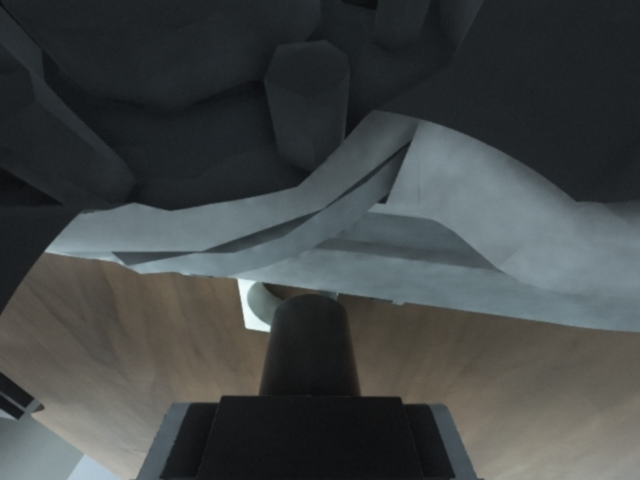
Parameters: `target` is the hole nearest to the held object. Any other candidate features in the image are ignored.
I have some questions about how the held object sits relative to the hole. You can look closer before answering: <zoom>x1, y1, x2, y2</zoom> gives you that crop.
<zoom>160, 200, 440, 480</zoom>
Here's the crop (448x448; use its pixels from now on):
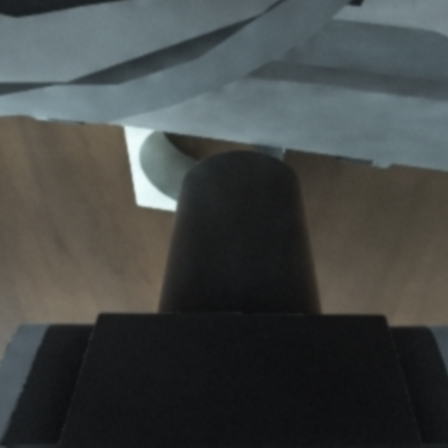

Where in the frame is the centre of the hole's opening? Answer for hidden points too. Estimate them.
[203, 170]

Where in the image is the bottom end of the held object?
[241, 196]

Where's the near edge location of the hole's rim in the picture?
[212, 125]

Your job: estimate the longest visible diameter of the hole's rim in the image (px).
132 px

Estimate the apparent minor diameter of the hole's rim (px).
84 px

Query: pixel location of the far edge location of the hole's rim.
[196, 208]

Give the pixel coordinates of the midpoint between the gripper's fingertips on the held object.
[241, 334]

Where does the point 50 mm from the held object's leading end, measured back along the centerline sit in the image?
[239, 398]

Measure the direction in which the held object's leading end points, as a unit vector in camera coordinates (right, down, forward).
[-0.02, -0.49, 0.87]

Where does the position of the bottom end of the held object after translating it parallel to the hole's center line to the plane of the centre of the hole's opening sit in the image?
[246, 172]

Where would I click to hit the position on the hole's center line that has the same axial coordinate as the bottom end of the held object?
[196, 194]

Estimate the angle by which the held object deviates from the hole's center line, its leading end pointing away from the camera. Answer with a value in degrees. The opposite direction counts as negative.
8.6

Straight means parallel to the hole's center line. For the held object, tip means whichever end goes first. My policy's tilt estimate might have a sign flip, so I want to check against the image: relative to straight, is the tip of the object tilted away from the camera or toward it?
The tip is tilted away from the camera.

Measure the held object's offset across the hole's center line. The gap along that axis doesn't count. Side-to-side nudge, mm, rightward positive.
-13 mm

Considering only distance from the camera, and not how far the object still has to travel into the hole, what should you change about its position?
Move it farther from the camera

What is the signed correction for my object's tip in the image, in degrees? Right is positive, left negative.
7.3°

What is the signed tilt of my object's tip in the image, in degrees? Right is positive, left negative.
-7.3°

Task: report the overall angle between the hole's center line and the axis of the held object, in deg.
11.2°
